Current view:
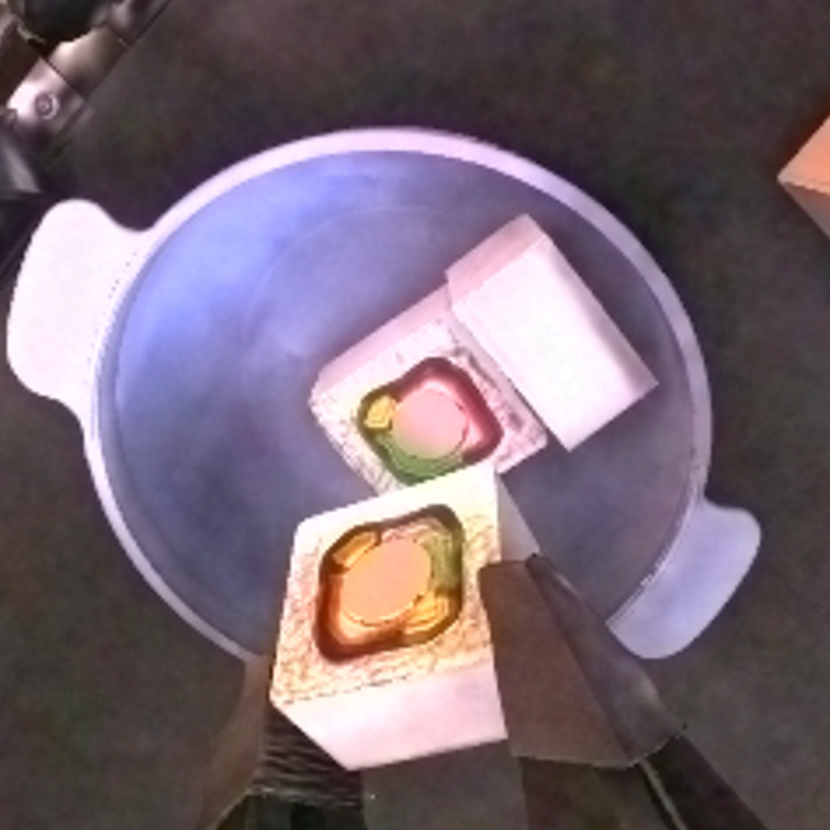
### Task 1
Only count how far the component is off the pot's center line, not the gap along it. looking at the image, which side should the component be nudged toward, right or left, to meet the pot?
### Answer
left
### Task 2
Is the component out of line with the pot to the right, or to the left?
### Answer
right
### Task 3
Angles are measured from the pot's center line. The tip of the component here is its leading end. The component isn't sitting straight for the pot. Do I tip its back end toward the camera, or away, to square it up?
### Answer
Toward
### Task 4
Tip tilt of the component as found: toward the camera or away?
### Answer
As found, the tip is tilted 14.7° toward the camera.
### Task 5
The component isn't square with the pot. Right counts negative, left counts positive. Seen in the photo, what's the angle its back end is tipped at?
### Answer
-1.7°
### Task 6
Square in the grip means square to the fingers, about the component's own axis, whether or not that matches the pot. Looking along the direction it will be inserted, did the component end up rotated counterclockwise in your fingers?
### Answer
No
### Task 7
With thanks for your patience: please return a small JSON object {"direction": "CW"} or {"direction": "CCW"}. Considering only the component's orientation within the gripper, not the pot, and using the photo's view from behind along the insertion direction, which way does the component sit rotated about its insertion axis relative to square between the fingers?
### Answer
{"direction": "CW"}
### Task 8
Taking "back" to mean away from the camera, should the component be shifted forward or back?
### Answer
forward
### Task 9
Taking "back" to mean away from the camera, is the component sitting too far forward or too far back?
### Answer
too far back
